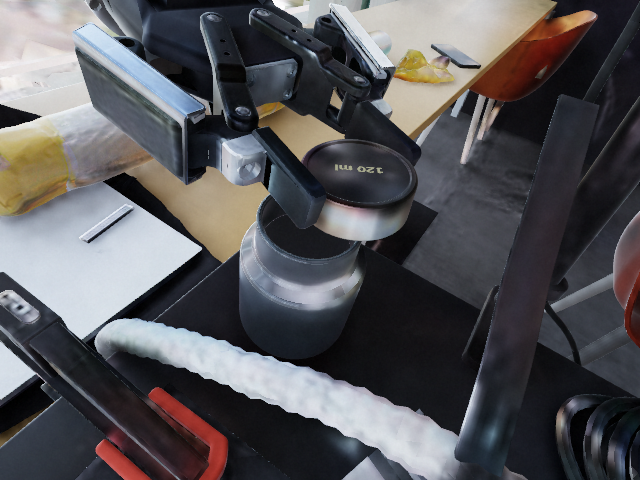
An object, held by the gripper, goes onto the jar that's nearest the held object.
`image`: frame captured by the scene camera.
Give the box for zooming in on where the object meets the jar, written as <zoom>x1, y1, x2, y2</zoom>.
<zoom>190, 100, 460, 370</zoom>
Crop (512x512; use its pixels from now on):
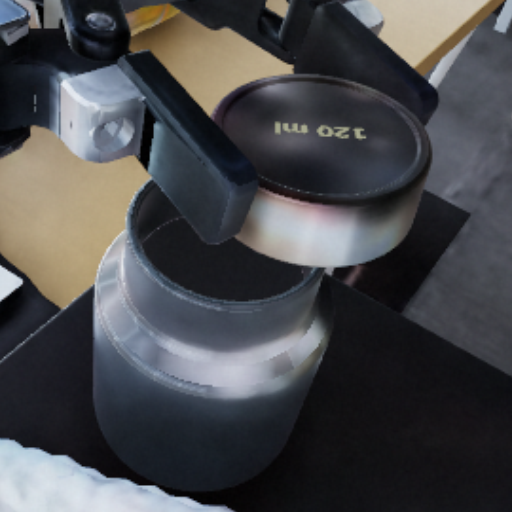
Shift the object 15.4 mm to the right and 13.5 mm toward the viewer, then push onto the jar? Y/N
No. That move goes the wrong way. Tilt the object's top 6° to the right, pivoting on its leading end. Shift the object 15.4 mm to the left and 13.5 mm toward the viewer. Then slide it straight on.
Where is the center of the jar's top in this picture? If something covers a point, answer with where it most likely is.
[230, 223]
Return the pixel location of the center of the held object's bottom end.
[309, 192]
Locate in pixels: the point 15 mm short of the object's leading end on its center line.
[319, 136]
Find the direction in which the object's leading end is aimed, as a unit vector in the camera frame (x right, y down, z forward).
[-0.07, 0.72, 0.69]
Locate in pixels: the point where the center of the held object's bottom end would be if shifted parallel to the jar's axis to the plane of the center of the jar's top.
[306, 202]
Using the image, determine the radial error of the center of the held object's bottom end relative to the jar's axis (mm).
20.5 mm
